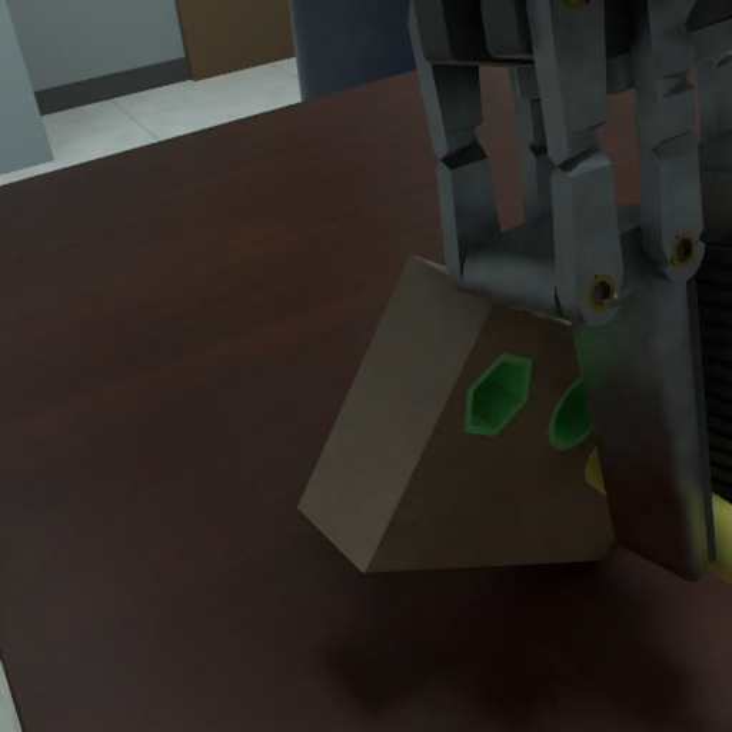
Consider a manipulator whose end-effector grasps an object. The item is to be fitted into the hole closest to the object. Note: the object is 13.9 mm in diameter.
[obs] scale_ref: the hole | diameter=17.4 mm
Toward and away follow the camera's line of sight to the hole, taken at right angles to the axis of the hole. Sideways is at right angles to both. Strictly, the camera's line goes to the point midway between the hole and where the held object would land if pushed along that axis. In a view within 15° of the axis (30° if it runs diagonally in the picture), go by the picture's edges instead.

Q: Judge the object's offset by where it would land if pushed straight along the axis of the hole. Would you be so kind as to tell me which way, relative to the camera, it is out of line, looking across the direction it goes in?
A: Away from the camera

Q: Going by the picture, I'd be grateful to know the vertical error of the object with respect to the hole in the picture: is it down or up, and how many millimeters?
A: Down, 6.3 mm

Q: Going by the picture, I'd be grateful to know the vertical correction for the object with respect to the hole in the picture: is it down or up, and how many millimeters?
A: Up, 6.3 mm

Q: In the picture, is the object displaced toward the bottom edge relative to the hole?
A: Yes
